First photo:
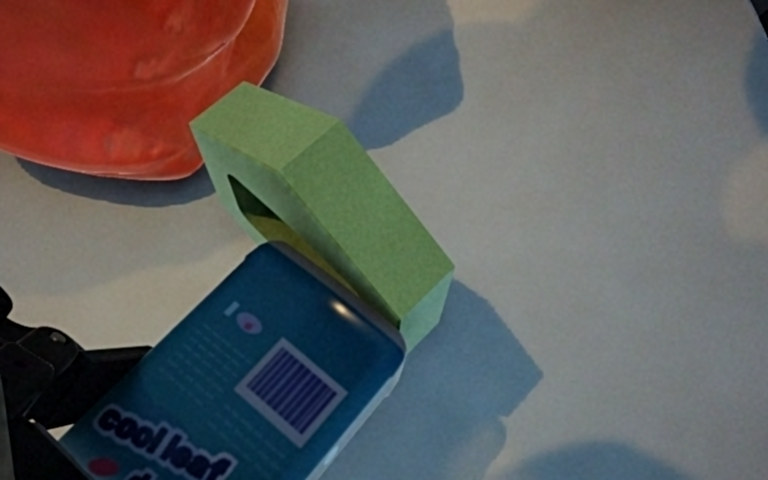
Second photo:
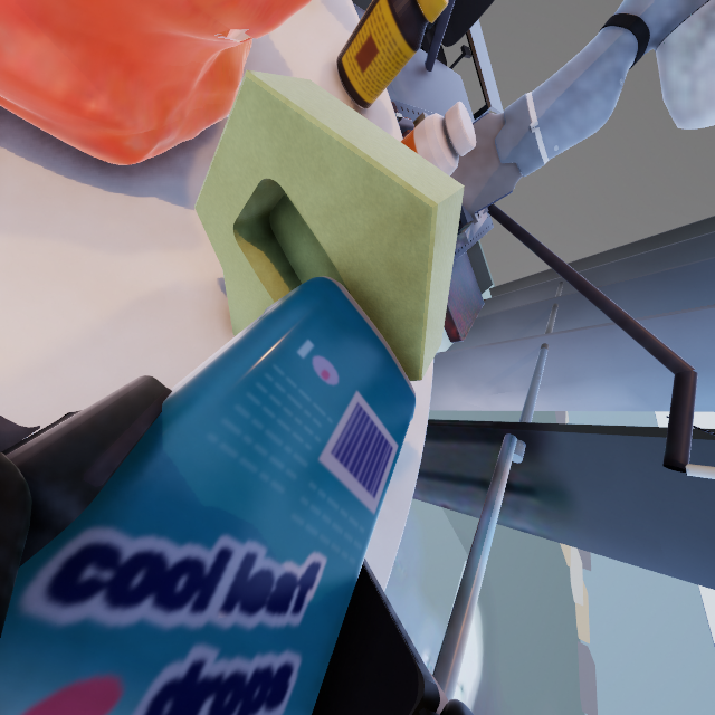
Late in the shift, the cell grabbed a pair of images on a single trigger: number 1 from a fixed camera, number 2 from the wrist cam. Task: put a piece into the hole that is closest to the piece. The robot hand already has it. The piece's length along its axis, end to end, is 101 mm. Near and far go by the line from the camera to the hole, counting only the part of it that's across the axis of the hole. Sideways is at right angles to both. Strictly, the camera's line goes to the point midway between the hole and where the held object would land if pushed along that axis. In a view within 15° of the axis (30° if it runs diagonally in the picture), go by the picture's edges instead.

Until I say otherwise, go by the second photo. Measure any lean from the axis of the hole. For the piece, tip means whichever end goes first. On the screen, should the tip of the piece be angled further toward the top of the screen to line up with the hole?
No
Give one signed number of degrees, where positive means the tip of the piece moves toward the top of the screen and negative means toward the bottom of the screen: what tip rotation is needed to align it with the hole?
-6
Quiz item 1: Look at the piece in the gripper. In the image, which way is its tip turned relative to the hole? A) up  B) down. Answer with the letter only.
A
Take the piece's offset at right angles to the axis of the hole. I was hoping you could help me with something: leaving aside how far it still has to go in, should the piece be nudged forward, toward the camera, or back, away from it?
back
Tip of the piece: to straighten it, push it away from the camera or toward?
Toward
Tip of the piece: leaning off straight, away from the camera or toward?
Away
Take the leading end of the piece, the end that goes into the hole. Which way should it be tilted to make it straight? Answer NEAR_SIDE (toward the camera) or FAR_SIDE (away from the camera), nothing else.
NEAR_SIDE
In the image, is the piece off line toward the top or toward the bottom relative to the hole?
Toward the bottom
